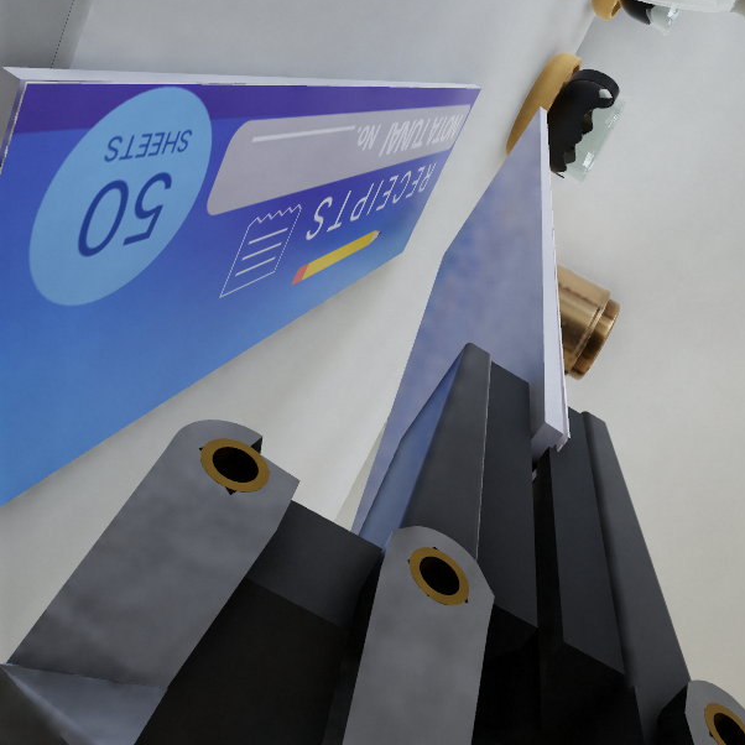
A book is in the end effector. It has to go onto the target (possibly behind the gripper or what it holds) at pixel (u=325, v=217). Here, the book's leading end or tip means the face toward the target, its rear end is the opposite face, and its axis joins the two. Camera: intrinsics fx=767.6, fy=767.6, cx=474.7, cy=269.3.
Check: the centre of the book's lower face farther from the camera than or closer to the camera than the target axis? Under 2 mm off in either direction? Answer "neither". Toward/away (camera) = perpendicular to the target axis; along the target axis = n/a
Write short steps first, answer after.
Leading end at x=465, y=290, target at x=325, y=217
Gap along the axis ≈ 50.8 mm
Pushed straight on, it lands at x=335, y=218
Its miss has a component of 9.8 px farther from the camera
Scale that way ≈ 0.87 px/mm
Offset = 9.8 / 0.87 = 11.3 mm
Final answer: Farther
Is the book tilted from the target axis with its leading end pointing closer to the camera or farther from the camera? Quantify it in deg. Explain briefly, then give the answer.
If it were straight, the book would be seen about 85° from end-on
It's seen about 98° from end-on
Its rear end leans 98 - 85 = 13° farther from the camera, so its leading end points closer to the camera
Final answer: 13° closer
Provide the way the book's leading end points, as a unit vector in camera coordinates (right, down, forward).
[-0.85, -0.52, -0.13]
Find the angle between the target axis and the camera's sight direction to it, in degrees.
73
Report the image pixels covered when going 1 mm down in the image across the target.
3.1
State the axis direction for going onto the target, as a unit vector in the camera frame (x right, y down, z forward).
[-0.87, -0.48, 0.10]
